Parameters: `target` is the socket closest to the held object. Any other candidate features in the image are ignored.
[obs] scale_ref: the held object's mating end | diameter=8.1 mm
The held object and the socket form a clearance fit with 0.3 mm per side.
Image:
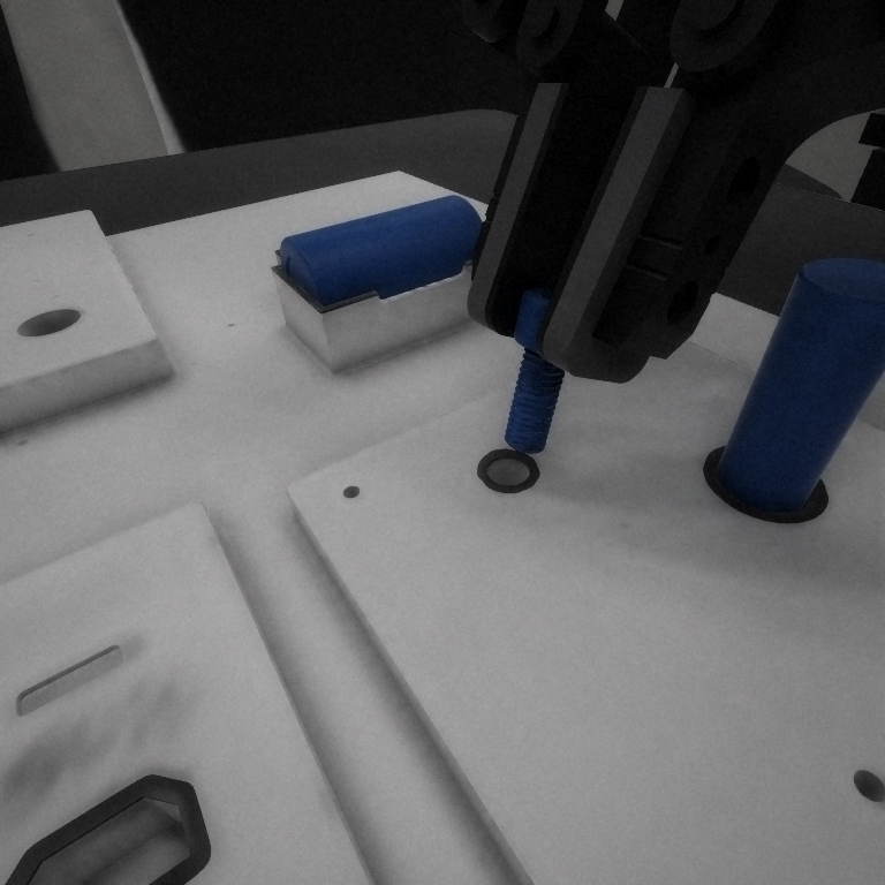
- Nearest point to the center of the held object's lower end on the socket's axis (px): (509, 442)

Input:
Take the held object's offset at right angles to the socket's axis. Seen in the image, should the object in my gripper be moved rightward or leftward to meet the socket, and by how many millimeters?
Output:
Leftward, 3 mm

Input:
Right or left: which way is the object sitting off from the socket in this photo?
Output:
right
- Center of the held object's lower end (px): (524, 443)
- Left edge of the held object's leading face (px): (503, 439)

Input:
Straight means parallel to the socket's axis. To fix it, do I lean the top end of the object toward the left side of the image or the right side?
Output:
Left side

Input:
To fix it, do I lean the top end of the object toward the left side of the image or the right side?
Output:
Left side
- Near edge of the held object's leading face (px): (524, 454)
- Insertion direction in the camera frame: [0.05, 0.75, 0.66]
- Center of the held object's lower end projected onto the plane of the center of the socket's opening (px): (522, 471)
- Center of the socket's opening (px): (508, 470)

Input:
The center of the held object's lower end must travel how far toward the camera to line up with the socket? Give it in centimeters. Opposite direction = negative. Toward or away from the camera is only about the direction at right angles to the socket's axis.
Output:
0.0
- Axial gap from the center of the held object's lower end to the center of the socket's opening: 0.8 cm
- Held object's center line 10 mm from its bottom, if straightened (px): (527, 402)
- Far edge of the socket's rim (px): (509, 455)

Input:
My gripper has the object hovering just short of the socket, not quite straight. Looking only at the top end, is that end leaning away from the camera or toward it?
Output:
Away from the camera.

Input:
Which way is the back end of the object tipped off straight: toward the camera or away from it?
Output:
The back end is tipped away from the camera.
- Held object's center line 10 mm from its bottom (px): (535, 397)
